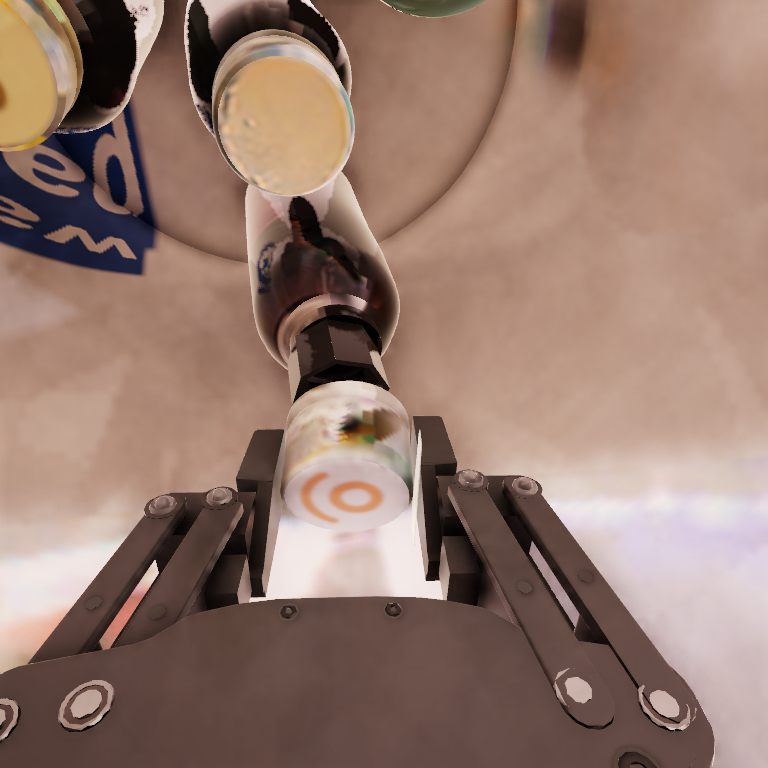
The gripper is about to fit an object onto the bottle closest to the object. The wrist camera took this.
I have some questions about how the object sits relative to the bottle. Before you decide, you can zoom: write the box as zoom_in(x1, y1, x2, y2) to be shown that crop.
zoom_in(260, 330, 470, 540)
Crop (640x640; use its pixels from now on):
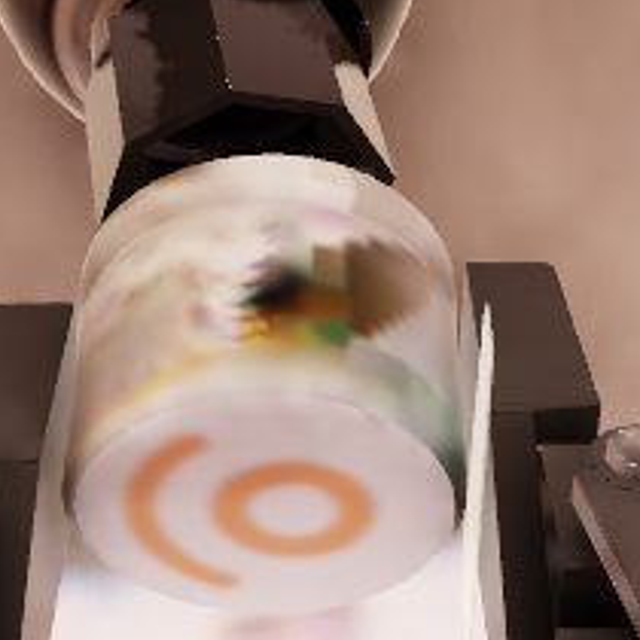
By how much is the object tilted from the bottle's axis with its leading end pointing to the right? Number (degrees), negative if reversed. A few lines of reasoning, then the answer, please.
Leading end at [271, 296]
20 mm back along its center line: [266, 499]
If it were straight, that would be at [313, 494]
The difference has a component of 46.7 px to the left
At about 13.69 px/mm, that's 46.7 / 13.69 = 3.4 mm
Its tail end leans asin(3.4 / 20) = 10° that way, so its leading end points to the right
Answer: +10
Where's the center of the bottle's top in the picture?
[247, 204]
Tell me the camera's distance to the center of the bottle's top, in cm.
13.9 cm
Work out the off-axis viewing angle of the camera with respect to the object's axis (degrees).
48°
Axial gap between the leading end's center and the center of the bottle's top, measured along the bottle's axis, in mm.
11.4 mm
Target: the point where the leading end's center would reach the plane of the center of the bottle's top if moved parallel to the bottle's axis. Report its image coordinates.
[250, 201]
